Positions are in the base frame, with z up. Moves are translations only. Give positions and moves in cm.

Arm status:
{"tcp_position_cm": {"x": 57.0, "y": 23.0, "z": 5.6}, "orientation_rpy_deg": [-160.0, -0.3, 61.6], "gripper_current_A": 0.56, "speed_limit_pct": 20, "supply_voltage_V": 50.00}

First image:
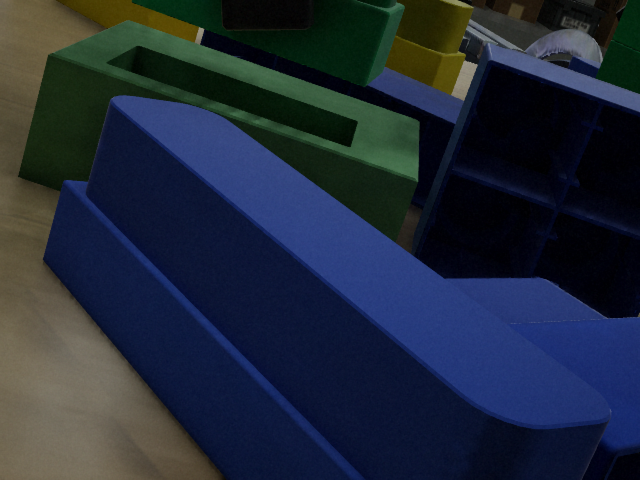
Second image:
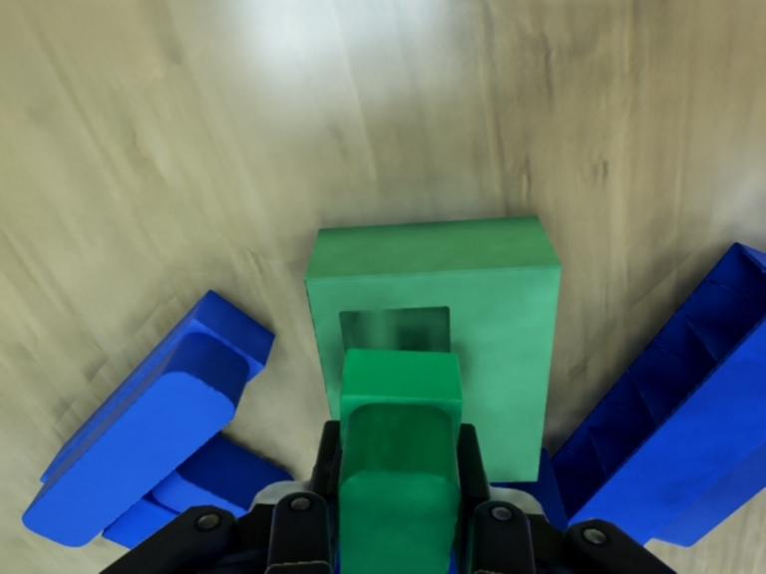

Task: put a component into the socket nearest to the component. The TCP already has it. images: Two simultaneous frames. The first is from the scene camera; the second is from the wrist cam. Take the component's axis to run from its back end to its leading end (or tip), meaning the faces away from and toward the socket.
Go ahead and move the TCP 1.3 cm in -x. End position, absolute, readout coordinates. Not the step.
{"x": 55.7, "y": 23.0, "z": 5.6}
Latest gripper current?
0.56 A
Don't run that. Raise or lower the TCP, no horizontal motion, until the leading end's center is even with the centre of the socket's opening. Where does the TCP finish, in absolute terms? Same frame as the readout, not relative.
{"x": 57.0, "y": 23.0, "z": 4.0}
